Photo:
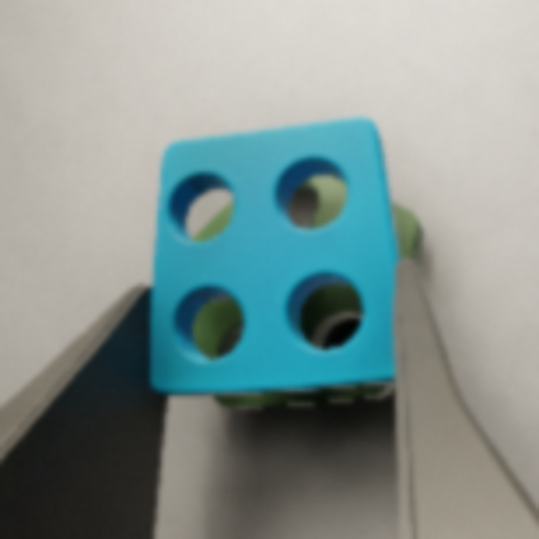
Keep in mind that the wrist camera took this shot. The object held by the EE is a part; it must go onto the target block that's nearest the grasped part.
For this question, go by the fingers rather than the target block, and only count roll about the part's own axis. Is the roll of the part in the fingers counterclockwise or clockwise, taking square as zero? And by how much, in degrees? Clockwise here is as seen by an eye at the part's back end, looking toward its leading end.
0 deg
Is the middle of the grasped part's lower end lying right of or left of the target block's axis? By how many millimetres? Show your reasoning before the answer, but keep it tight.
Leading end at (279, 263), target block at (290, 285)
Gap along the axis ≈ 11.1 mm
Pushed straight on, it lands at (299, 275)
Its miss has a component of 8.1 px right
Scale that way ≈ 5.09 px/mm
Offset = 8.1 / 5.09 = 1.6 mm
Answer: Right, 1.6 mm
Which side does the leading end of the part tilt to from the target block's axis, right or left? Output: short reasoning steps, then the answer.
Leading end at (279, 263)
10 mm back along its center line: (263, 251)
If it were straight, that would be at (258, 250)
The difference has a component of 4.2 px right
At about 5.88 px/mm, that's 4.2 / 5.88 = 0.7 mm
Its back end leans asin(0.7 / 10) = 4° that way, so its leading end points left
Answer: Left
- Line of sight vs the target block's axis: 21 deg
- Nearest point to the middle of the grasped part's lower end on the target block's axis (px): (270, 273)
